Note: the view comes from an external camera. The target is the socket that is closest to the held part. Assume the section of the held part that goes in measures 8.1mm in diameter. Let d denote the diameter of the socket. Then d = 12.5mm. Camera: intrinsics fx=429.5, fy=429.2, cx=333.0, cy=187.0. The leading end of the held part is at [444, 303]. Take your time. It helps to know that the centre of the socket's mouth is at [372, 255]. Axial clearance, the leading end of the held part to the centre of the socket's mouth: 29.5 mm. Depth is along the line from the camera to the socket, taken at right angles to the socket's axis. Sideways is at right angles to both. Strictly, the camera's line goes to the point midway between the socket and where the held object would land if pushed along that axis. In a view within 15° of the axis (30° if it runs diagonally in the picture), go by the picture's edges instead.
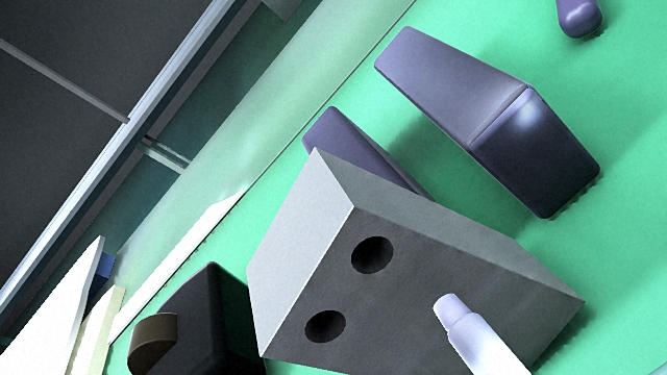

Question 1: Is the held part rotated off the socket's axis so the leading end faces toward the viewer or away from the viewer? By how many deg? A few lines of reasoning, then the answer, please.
If it were straight, the held part would be seen about 51° from end-on
It's seen about 61° from end-on
Its back end leans 61 - 51 = 10° away from the viewer, so its leading end points toward the viewer
So: toward, 10°
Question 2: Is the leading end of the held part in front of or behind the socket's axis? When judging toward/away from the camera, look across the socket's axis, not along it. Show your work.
Leading end at [444, 303], socket at [372, 255]
Gap along the axis ≈ 29.5 mm
Pushed straight in, it lands at [390, 230]
Its miss has a component of 11.1 px toward the viewer
Scale that way ≈ 2.84 px/mm
Offset = 11.1 / 2.84 = 3.9 mm
So: in front
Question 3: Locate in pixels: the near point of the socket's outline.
[362, 240]
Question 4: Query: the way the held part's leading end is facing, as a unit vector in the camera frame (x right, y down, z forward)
[-0.39, -0.52, 0.76]
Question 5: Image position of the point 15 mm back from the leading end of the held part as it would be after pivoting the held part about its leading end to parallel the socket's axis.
[485, 358]
